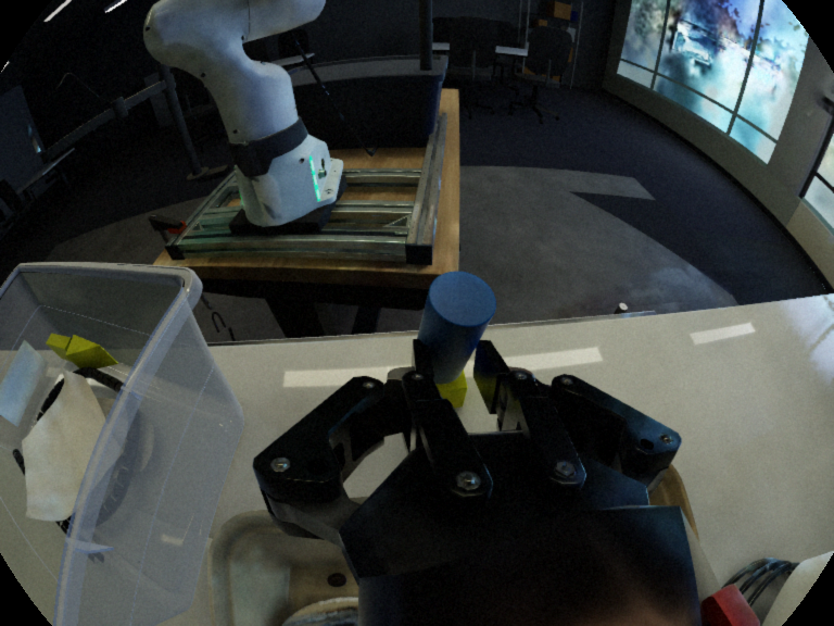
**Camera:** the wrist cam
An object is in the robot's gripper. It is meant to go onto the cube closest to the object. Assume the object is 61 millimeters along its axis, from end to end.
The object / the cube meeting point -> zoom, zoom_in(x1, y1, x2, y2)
zoom_in(340, 250, 550, 460)
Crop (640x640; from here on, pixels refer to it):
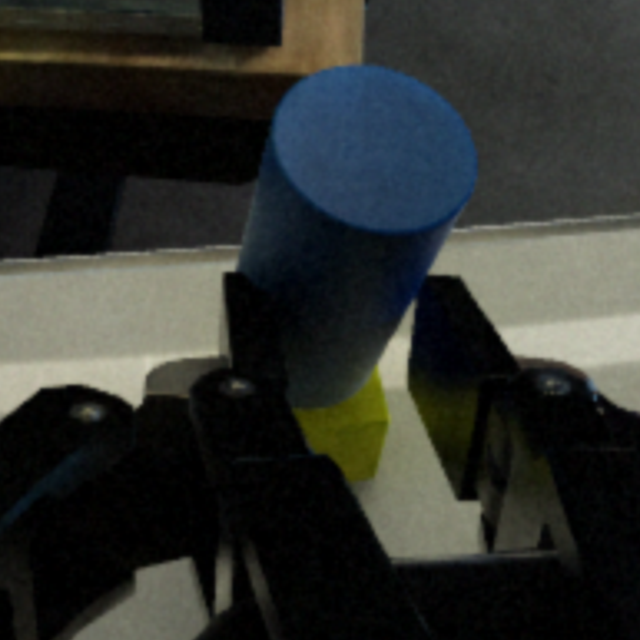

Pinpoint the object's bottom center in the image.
[301, 337]

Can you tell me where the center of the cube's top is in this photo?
[305, 366]

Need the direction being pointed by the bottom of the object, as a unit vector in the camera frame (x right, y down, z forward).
[-0.13, 0.56, 0.82]

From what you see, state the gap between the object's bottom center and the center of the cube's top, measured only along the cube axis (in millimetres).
4.0 mm

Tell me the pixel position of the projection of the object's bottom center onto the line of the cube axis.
[305, 356]

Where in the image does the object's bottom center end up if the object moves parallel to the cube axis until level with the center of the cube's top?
[300, 348]

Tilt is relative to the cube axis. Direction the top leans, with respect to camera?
Toward the camera.

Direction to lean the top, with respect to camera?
Away from the camera.

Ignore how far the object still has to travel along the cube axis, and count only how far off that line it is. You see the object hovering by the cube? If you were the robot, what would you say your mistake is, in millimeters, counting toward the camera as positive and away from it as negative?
-4.0 mm

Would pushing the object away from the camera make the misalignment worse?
Yes

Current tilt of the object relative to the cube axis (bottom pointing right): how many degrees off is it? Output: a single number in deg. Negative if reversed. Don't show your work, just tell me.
-9.0

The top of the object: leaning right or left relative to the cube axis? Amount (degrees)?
Right, 9.0 degrees
